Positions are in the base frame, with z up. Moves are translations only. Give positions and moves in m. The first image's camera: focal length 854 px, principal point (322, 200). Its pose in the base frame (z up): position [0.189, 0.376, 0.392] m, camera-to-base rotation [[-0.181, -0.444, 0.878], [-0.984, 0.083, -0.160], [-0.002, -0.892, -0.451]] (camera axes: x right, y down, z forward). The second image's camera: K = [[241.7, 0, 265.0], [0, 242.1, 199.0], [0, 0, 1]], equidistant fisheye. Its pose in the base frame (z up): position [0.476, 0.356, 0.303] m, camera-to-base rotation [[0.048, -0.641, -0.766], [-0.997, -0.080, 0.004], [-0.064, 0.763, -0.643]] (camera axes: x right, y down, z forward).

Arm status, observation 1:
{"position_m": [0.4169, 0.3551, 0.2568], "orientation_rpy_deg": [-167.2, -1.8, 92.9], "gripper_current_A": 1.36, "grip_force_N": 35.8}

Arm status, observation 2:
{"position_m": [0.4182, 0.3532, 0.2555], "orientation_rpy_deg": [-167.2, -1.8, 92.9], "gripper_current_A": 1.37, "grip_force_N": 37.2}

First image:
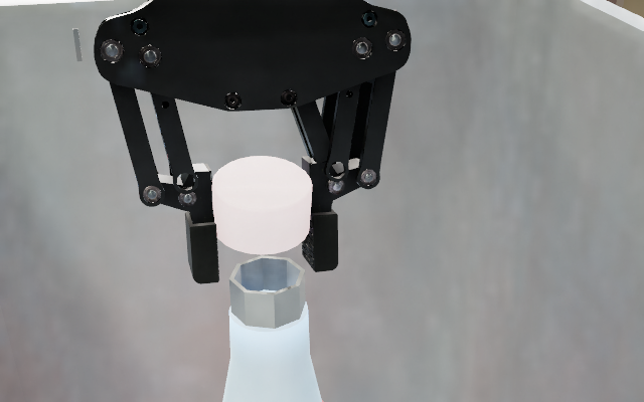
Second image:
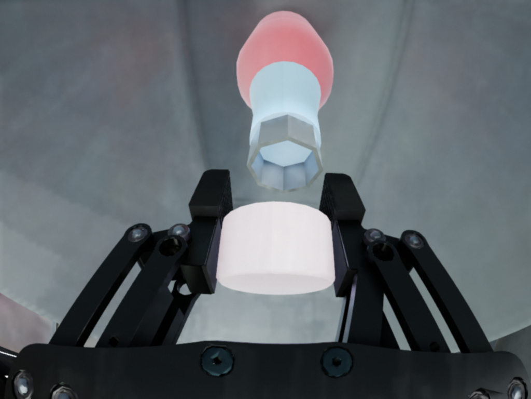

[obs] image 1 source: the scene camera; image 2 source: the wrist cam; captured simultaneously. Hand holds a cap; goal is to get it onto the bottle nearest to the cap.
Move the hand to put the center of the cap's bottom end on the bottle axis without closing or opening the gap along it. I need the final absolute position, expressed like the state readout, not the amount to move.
[0.4222, 0.3514, 0.2555]
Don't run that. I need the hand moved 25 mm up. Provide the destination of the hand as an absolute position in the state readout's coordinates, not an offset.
[0.4182, 0.3532, 0.2805]
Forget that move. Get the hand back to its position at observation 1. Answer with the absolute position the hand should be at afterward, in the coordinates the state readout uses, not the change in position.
[0.4169, 0.3551, 0.2568]
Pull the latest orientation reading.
[-167.2, -1.8, 92.9]
